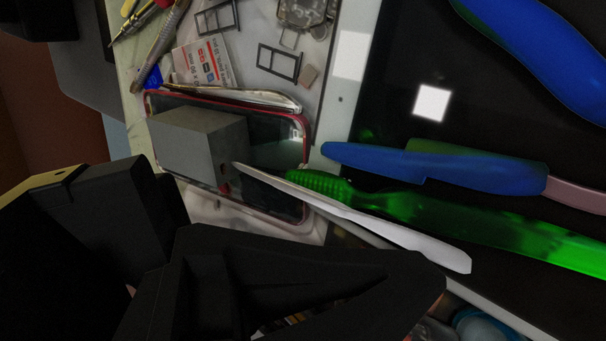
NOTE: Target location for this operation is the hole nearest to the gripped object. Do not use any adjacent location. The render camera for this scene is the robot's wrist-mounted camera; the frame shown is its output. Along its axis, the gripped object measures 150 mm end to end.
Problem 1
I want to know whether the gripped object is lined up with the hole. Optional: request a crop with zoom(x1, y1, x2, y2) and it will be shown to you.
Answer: zoom(200, 110, 300, 210)
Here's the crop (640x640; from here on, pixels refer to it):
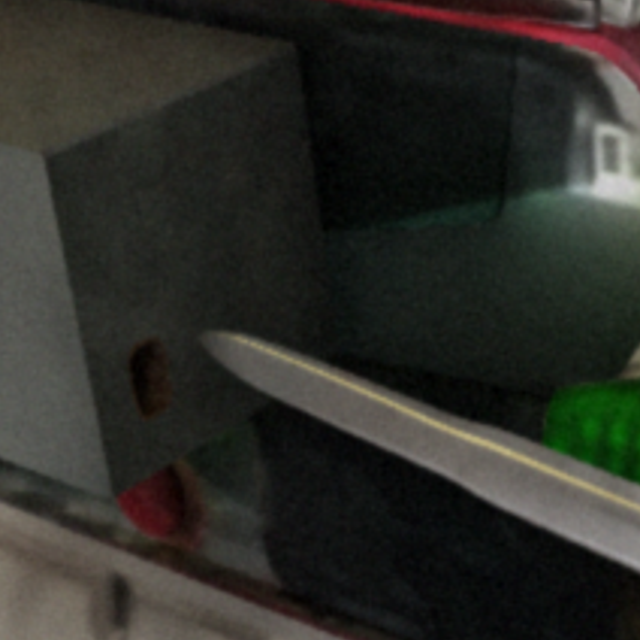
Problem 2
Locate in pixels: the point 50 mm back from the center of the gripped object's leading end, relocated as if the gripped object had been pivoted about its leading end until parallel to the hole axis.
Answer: (605, 463)
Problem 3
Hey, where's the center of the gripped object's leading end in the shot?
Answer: (201, 338)
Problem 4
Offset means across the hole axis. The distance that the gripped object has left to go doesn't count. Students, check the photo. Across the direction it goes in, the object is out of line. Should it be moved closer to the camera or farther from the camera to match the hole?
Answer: Closer
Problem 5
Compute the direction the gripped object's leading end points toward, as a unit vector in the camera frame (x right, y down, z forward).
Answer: [-0.62, -0.21, 0.75]
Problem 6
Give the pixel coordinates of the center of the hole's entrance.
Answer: (150, 378)
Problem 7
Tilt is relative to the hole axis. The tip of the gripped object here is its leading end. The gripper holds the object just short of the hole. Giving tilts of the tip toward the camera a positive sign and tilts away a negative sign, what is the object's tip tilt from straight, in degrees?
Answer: -18°
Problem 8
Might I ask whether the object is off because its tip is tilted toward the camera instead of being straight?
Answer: No
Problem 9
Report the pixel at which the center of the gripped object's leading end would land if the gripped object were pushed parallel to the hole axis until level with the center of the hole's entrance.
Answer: (194, 336)
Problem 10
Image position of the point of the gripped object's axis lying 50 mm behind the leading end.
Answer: (478, 458)
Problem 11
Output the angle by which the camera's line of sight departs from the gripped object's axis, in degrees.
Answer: 29°
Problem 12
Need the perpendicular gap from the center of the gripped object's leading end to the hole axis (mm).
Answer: 6.6 mm
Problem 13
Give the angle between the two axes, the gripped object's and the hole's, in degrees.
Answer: 18°
